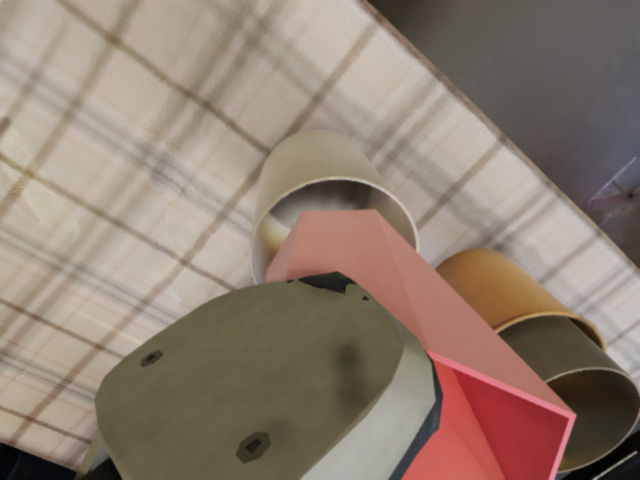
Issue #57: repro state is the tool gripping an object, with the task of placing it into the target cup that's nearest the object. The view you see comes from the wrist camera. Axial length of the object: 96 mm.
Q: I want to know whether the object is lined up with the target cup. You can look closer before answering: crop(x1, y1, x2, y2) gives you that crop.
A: crop(170, 70, 470, 370)
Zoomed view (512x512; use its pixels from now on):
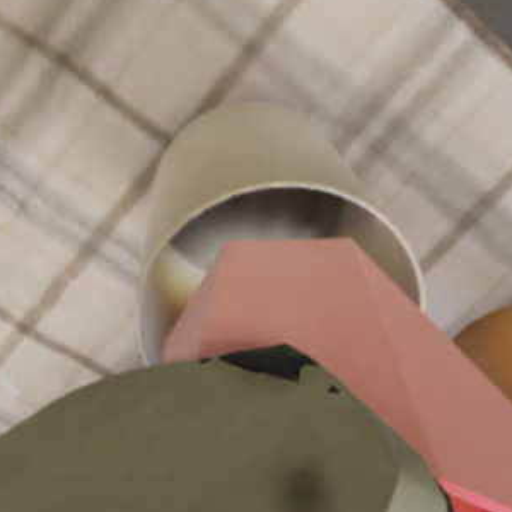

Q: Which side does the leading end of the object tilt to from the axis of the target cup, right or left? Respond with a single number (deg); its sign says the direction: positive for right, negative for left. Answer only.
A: -1

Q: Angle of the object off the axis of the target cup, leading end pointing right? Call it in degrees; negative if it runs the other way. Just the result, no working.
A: -1

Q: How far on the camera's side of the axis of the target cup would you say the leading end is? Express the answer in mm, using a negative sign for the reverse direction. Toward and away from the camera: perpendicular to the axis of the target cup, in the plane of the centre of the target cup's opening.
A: +4

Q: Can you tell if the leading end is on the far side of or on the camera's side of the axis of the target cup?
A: camera's side

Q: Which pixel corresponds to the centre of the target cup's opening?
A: (281, 321)

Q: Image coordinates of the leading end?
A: (285, 335)

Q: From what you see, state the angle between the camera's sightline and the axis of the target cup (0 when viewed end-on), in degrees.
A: 30 degrees

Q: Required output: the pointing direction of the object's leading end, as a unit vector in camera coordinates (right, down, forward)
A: [-0.12, -0.43, 0.90]

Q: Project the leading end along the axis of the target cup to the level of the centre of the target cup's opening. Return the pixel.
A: (278, 308)

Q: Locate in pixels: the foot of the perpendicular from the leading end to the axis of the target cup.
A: (288, 349)

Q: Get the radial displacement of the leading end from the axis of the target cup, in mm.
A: 4 mm
